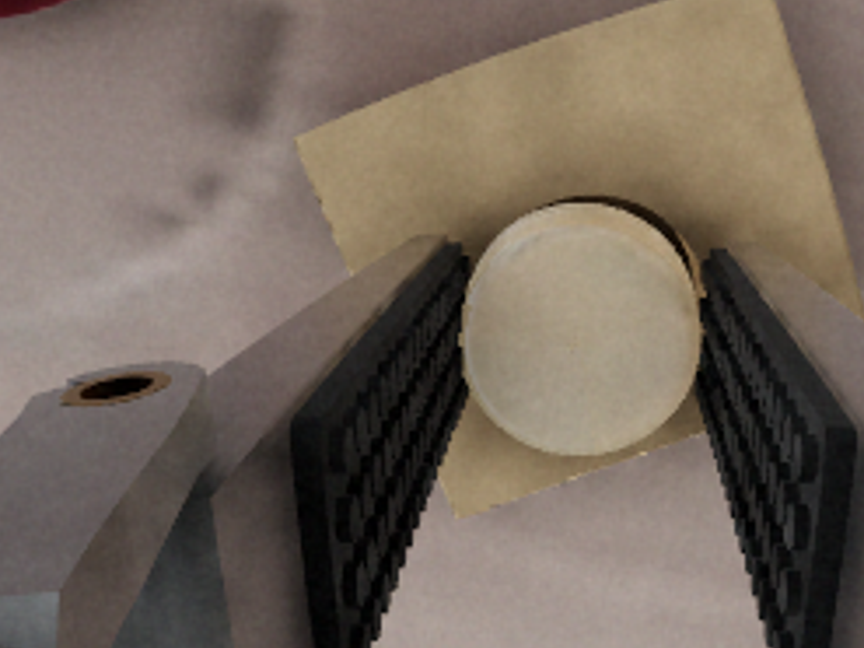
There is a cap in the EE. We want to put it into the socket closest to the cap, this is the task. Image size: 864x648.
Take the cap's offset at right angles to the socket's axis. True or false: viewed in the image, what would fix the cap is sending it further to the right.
True

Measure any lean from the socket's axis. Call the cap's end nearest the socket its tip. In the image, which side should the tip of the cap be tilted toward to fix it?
Left

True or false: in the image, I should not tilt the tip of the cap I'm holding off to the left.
False

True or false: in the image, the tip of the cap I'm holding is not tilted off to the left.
True
